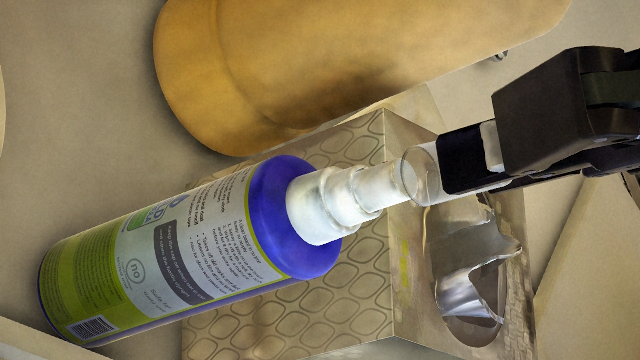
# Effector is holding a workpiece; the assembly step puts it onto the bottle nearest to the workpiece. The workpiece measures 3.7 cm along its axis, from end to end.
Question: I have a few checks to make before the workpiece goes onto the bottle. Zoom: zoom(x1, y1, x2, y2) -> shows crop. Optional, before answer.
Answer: zoom(370, 130, 470, 230)
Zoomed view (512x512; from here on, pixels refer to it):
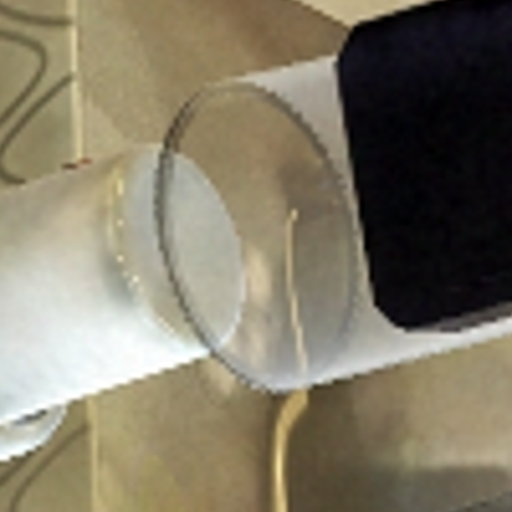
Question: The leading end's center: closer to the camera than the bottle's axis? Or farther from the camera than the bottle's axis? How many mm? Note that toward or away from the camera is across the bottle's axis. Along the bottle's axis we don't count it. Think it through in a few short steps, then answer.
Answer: Leading end at (256, 235), bottle at (182, 245)
Gap along the axis ≈ 3.9 mm
Pushed straight on, it lands at (214, 250)
Its miss has a component of 28.2 px farther from the camera
Scale that way ≈ 7.62 px/mm
Offset = 28.2 / 7.62 = 3.7 mm
Answer: 3.7 mm farther
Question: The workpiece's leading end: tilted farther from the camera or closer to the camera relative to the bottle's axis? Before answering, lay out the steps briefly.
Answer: If it were straight, the workpiece would be seen about 57° from end-on
It's seen about 52° from end-on
Its tail end leans 57 - 52 = 5° closer to the camera, so its leading end points farther from the camera
Answer: farther
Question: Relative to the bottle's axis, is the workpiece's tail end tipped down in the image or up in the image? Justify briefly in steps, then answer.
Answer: Leading end at (256, 235)
10 mm back along its center line: (364, 209)
If it were straight, that would be at (366, 196)
The difference has a component of 11.3 px down in the image
At about 13.94 px/mm, that's 11.3 / 13.94 = 0.8 mm
Its tail end leans asin(0.8 / 10) = 5° that way, so its leading end points up in the image
Answer: down
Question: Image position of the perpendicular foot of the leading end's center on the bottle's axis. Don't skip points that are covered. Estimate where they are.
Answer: (225, 230)
